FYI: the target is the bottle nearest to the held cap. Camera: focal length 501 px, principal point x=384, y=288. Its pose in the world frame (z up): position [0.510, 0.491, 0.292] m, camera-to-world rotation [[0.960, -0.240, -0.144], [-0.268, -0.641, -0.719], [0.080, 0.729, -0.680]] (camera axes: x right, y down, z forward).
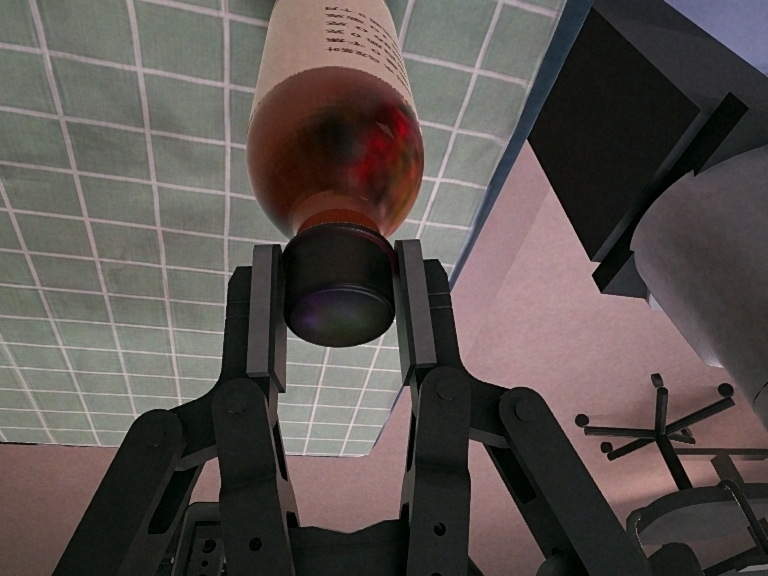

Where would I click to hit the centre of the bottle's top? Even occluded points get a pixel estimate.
x=339, y=242
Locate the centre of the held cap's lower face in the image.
x=339, y=262
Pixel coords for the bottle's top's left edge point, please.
x=295, y=243
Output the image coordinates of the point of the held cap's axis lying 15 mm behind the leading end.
x=339, y=303
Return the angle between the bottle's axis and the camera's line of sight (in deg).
42
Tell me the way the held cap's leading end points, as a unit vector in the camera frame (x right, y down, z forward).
[-0.06, -0.78, 0.62]
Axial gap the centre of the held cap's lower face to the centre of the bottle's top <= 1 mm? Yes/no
No
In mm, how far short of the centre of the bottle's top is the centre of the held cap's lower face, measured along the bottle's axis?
8.2 mm
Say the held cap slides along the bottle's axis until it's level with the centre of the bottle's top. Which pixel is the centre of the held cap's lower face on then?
x=338, y=244
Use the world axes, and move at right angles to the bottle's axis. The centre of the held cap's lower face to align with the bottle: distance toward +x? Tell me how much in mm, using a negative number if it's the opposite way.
0.2
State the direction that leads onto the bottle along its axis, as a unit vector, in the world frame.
[0.00, 0.00, -1.00]
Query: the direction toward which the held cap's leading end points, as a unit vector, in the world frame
[0.04, 0.07, -1.00]
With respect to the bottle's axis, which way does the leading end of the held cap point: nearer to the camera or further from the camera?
Nearer
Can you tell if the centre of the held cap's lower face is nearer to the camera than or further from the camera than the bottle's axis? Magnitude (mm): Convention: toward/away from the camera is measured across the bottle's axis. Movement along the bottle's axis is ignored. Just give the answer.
0.5 mm further
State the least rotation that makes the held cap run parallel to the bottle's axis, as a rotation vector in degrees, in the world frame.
[-4, 2, 0]
